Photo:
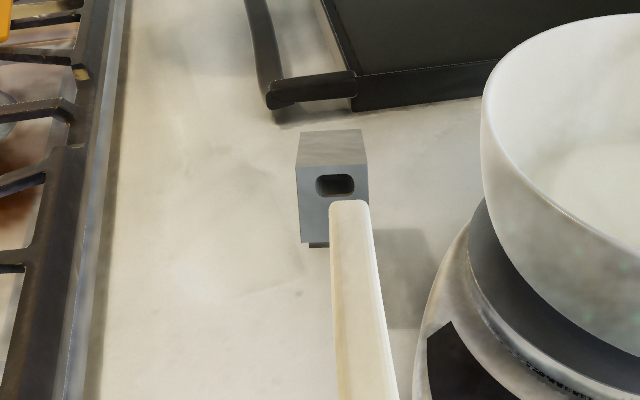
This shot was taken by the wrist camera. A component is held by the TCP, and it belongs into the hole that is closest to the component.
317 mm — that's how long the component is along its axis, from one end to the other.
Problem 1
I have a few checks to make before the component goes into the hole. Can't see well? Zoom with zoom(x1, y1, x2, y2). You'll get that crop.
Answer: zoom(280, 160, 420, 300)
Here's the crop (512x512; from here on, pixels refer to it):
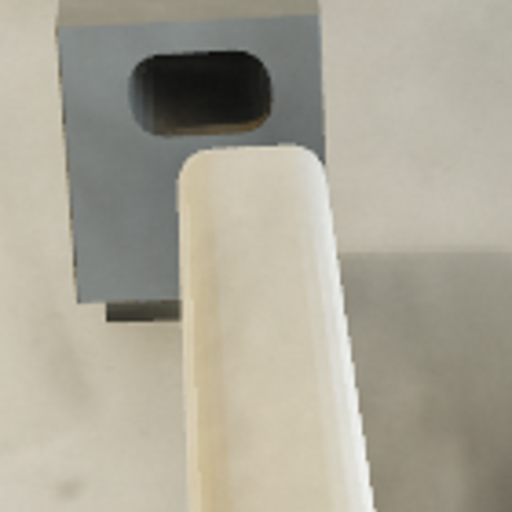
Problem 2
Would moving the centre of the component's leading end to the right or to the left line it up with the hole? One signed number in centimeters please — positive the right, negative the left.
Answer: -0.49
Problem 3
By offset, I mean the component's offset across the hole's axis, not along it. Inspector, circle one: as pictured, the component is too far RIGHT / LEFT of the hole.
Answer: Right
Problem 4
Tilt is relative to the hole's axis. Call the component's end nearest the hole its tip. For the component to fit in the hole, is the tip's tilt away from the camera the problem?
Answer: No
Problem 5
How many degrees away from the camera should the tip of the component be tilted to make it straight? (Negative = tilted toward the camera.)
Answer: 9°
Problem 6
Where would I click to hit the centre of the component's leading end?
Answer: (250, 169)
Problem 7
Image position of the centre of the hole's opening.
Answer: (200, 94)
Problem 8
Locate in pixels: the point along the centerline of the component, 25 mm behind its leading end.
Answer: (263, 305)
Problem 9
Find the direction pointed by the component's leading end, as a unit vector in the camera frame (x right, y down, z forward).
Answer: [-0.01, -0.50, 0.86]
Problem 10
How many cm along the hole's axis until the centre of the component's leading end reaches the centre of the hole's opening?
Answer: 2.39 cm
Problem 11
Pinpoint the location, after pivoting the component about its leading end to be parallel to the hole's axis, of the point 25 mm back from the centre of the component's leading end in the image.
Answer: (258, 268)
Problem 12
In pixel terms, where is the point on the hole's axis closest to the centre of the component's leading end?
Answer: (202, 172)
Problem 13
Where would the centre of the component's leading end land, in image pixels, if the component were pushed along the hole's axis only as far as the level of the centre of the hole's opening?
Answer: (243, 91)
